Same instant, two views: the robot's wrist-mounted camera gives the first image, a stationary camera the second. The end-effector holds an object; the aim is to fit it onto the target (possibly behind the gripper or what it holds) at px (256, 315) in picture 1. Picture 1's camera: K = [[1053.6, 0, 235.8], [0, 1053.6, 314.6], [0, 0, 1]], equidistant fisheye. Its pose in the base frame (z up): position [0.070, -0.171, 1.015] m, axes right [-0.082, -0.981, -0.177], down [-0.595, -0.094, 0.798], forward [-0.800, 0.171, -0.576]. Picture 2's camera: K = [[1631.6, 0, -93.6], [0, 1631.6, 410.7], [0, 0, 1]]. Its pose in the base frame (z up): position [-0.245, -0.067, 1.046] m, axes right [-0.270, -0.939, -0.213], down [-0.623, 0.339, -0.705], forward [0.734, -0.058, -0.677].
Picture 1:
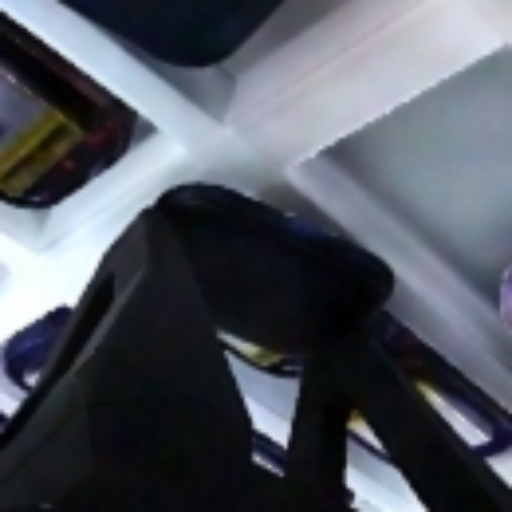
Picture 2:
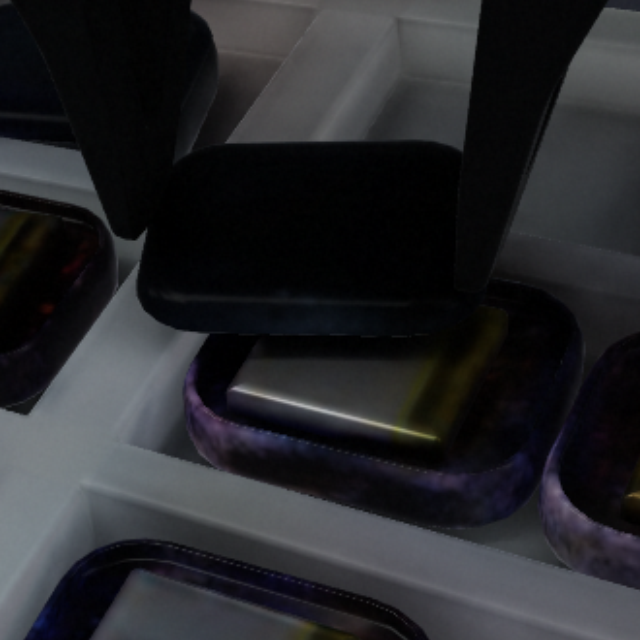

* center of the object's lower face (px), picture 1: [254, 274]
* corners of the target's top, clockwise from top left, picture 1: [159, 300], [250, 252], [355, 331], [261, 370]
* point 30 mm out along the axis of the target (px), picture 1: [229, 446]
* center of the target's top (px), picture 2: [366, 347]
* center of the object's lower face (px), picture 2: [311, 238]
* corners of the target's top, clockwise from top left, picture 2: [301, 263], [512, 305], [441, 443], [221, 388]
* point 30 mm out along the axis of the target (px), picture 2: [361, 163]
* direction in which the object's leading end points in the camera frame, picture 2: [0.21, 0.68, 0.70]
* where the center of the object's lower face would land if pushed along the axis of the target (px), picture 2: [313, 262]
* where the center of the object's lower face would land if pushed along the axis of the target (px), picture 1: [258, 255]
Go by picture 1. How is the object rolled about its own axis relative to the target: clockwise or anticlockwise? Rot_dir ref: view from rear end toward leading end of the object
anticlockwise
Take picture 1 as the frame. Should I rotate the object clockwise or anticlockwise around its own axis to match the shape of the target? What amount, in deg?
18° clockwise
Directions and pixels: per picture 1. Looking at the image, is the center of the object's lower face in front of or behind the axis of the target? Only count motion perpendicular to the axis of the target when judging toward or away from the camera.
in front
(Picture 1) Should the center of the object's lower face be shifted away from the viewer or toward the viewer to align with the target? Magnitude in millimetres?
19.0 mm away
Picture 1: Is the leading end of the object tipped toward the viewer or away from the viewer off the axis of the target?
toward
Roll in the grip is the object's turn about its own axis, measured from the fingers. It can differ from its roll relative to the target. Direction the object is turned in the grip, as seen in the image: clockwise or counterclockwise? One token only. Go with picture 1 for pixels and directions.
counterclockwise
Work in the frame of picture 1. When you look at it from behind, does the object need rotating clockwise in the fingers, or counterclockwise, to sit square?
clockwise
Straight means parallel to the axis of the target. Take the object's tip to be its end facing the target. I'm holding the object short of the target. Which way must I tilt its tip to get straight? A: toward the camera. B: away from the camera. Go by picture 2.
A
